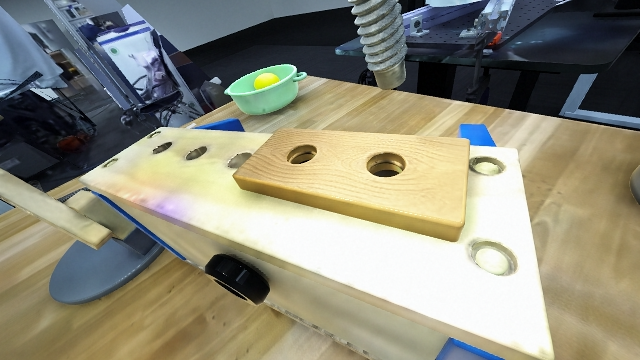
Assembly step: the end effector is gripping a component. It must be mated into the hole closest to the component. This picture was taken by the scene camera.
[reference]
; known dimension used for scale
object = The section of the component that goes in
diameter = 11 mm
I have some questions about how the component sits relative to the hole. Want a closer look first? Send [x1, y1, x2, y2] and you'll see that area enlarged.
[240, 0, 520, 280]
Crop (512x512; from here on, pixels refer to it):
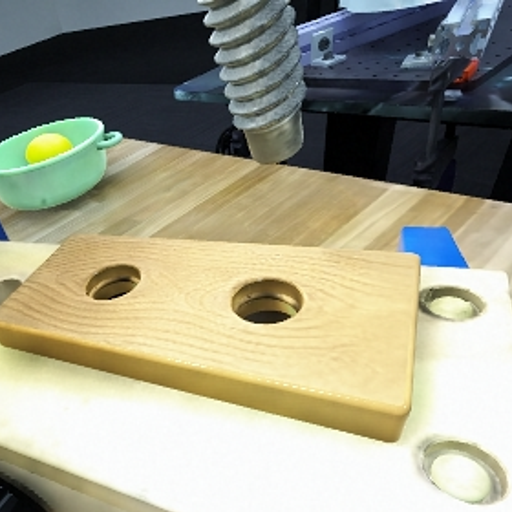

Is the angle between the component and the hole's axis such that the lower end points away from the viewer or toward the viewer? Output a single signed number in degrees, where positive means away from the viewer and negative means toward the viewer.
9

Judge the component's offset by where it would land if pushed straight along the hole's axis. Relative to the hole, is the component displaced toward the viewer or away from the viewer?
Away from the viewer

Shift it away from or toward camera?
Toward

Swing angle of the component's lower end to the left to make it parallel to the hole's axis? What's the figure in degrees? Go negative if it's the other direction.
10
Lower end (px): (277, 150)
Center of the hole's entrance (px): (266, 299)
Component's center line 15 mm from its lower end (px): (257, 57)
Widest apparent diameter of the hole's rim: 72 px
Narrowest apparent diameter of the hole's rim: 44 px
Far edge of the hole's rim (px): (266, 278)
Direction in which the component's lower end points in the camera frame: [0.42, 0.58, 0.70]
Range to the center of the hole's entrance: 8.3 cm
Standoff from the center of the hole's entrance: 25.3 mm
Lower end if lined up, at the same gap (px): (261, 175)
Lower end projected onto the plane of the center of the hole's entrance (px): (279, 271)
